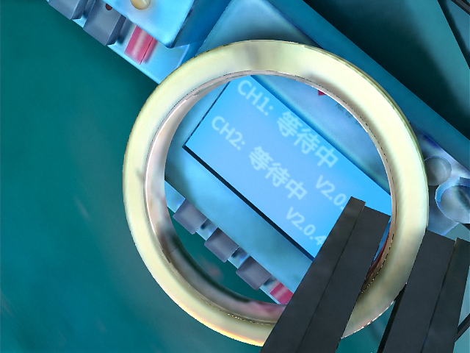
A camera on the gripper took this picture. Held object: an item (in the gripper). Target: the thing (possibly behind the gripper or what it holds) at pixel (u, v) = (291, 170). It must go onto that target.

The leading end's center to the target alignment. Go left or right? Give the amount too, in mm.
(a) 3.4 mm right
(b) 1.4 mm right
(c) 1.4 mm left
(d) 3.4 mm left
a
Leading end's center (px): [269, 194]
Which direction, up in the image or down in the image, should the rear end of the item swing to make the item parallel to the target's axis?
Down
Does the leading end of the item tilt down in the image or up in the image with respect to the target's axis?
Down
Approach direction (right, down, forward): [0.35, -0.33, 0.88]
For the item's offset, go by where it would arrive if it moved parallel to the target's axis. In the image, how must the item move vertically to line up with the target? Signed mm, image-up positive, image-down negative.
+3.5 mm
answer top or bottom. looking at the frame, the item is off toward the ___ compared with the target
bottom
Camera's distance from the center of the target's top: 17.1 cm
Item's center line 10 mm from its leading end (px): [260, 202]
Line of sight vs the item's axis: 22 deg
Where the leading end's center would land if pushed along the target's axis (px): [281, 179]
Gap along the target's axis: 14.3 mm
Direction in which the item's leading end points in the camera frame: [0.34, -0.22, 0.91]
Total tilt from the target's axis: 7 deg
